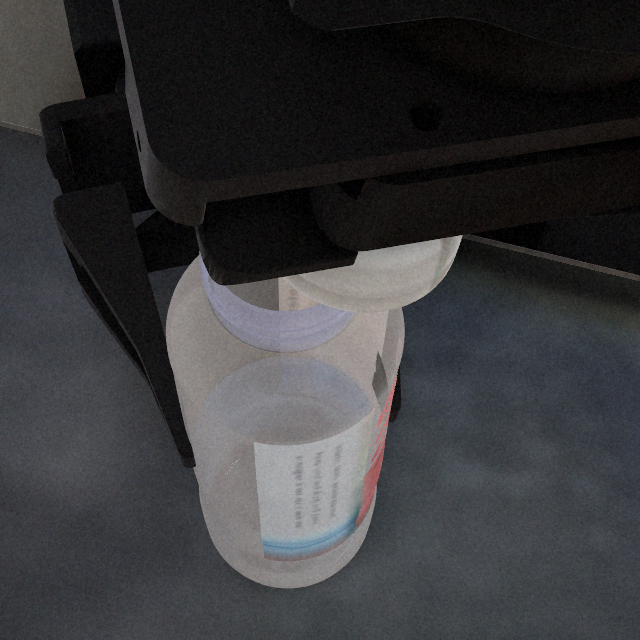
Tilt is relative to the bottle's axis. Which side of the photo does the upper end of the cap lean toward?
The right.
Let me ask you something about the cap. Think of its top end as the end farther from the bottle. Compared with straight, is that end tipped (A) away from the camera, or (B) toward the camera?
A
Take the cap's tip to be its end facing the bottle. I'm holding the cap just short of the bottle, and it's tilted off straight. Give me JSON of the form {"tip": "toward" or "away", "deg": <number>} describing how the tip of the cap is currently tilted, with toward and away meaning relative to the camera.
{"tip": "toward", "deg": 2}
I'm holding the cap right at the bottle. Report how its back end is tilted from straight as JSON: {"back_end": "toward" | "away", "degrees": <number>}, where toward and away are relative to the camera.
{"back_end": "away", "degrees": 2}
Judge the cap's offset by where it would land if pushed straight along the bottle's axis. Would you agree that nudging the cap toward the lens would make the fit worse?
No
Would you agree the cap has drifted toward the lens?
No
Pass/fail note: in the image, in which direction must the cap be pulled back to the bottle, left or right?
Left
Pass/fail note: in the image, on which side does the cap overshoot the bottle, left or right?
Right
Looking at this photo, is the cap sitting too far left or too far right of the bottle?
It's sitting too far right.
